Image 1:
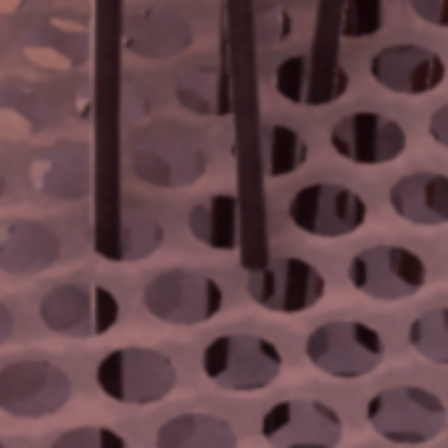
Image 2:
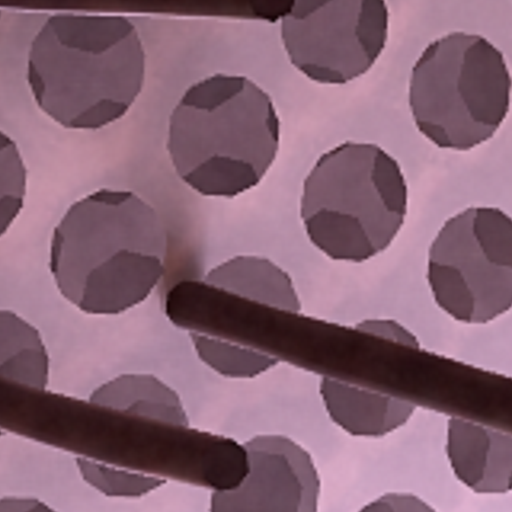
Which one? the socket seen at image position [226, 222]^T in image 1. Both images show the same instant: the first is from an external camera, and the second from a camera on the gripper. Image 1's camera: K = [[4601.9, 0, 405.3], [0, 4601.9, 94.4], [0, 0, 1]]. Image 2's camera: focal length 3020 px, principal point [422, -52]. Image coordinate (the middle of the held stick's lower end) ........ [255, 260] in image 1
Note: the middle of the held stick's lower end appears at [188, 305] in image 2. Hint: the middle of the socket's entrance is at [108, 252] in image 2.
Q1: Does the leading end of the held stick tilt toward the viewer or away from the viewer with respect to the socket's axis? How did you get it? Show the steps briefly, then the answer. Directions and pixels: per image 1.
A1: If it were straight, the held stick would be seen about 45° from end-on
It's seen about 50° from end-on
Its rear end leans 50 - 45 = 5° away from the viewer, so its leading end points toward the viewer
So: toward
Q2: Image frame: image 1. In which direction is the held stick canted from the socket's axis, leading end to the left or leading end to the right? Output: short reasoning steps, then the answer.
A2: Leading end at [255, 260]
20 mm back along its center line: [246, 108]
If it were straight, that would be at [263, 119]
The difference has a component of 17.6 px to the left
At about 9.95 px/mm, that's 17.6 / 9.95 = 1.8 mm
Its rear end leans asin(1.8 / 20) = 5° that way, so its leading end points to the right
So: right
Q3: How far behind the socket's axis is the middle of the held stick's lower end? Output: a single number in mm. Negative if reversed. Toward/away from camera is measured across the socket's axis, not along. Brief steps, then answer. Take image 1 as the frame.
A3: Image 1: leading end at [255, 260], socket at [226, 222]
Image 2: leading end at [188, 305], socket at [108, 252]
Let g be the gap along the axis, d the offset away from image 1's camera, and s the offset to the right in image 1
s ≈ 3.2 mm
In image 1 it looks -3.8 mm out along the axis: 0.72 g + 0.7 d = -3.8
In image 2 it looks 5.9 mm out along the axis: 0.42 g - 0.64 d + 0.65 s = 5.9
Solving: g = 0.3 mm, d = -5.8 mm
So: -5.8
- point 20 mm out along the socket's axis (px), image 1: [233, 81]
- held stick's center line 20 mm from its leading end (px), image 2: [297, 338]
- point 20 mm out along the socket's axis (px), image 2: [248, 290]
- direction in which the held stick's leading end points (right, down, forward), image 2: [-0.39, 0.01, 0.92]
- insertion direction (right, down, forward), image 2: [-0.50, -0.02, 0.87]
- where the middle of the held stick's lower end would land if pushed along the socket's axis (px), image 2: [186, 304]
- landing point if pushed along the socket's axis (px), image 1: [255, 263]
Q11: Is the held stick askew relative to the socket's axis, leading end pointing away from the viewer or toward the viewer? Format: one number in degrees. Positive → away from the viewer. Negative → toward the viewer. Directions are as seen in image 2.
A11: 7
